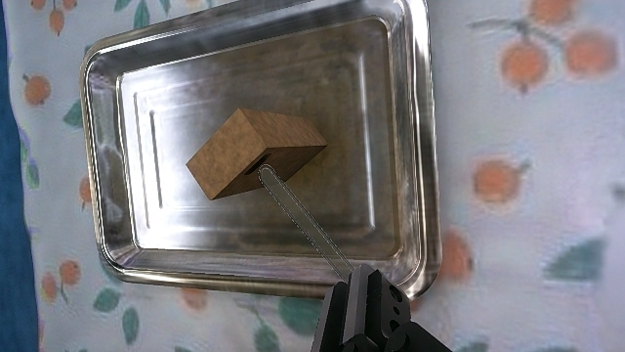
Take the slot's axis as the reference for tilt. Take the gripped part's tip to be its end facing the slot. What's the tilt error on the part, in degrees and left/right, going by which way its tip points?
5° left
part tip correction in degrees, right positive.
5
